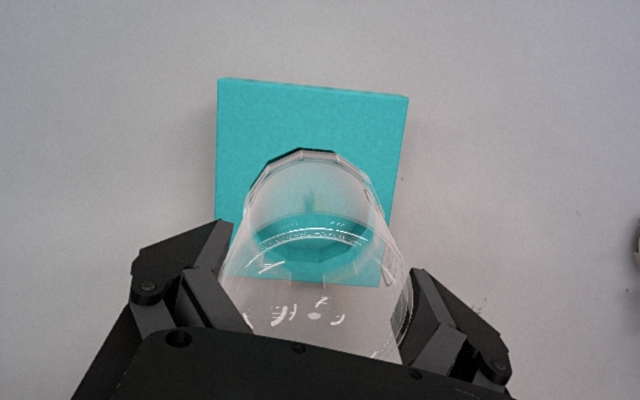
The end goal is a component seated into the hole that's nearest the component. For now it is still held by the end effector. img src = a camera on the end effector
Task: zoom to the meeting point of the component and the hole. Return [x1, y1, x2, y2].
[230, 70, 500, 340]
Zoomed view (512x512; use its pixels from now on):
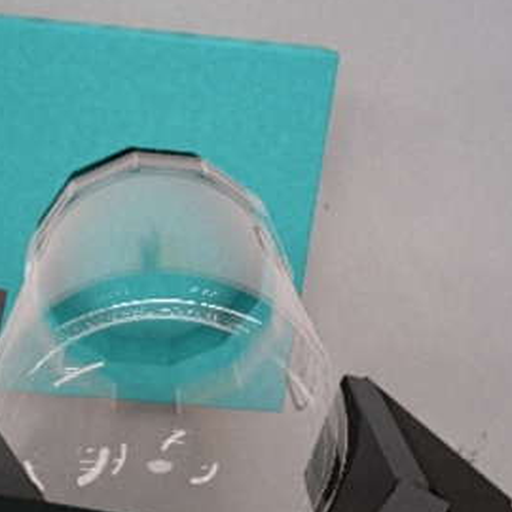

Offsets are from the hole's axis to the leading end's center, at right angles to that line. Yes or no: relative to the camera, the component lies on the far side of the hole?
No

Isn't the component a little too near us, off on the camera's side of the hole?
Yes

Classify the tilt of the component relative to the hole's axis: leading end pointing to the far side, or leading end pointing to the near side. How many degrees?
far side, 0.1 degrees

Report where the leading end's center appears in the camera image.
(157,276)

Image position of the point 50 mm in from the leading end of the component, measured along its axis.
(158,348)

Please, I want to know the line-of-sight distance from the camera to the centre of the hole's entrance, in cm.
26.4 cm

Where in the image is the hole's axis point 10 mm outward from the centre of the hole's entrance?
(150,272)

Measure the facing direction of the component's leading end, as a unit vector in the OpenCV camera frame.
[-0.02, -0.31, 0.95]

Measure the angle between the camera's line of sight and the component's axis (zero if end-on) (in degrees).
20.2 degrees

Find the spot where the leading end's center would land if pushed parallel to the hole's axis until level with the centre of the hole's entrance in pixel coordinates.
(157,251)
